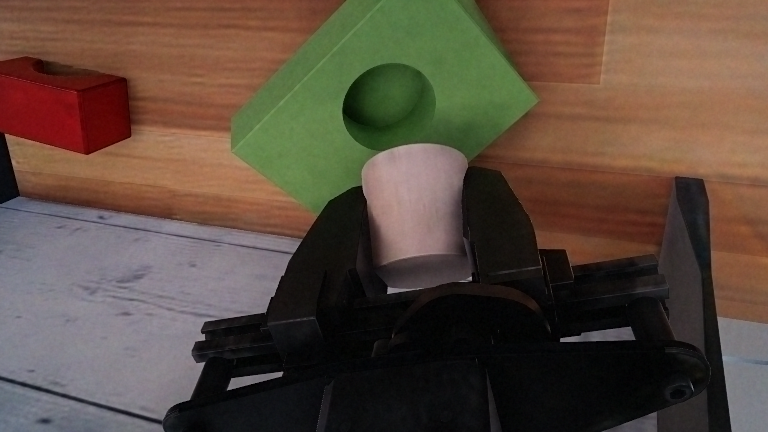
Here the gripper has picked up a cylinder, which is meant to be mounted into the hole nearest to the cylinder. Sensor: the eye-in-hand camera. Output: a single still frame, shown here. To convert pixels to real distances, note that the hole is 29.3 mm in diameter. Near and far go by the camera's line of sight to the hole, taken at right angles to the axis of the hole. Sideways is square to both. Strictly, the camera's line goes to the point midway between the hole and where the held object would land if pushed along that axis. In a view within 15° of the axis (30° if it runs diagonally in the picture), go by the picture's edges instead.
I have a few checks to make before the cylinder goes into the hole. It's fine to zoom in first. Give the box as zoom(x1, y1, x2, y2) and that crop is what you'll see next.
zoom(190, 0, 510, 320)
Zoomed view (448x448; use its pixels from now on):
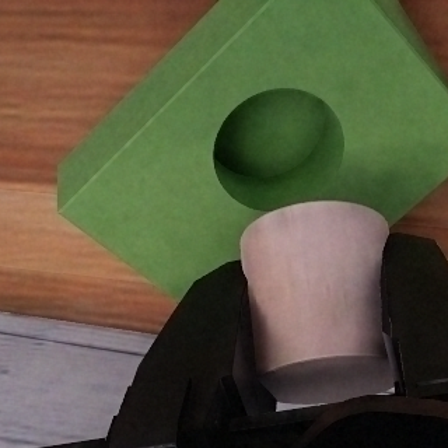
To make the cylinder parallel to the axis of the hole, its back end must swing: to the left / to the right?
right
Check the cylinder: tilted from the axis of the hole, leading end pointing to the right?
yes
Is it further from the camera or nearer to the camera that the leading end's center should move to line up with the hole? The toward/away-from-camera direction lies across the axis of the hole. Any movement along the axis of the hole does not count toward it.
nearer
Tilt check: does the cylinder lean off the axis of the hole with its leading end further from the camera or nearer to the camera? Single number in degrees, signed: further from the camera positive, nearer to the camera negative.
-28.7
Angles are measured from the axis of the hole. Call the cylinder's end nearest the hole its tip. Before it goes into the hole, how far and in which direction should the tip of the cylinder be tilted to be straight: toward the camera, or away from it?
28.7° away from the camera
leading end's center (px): (313, 235)
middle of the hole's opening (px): (279, 152)
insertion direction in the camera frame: [-0.20, -0.56, 0.80]
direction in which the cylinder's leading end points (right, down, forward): [-0.08, -0.92, 0.38]
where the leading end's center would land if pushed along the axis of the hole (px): (279, 163)
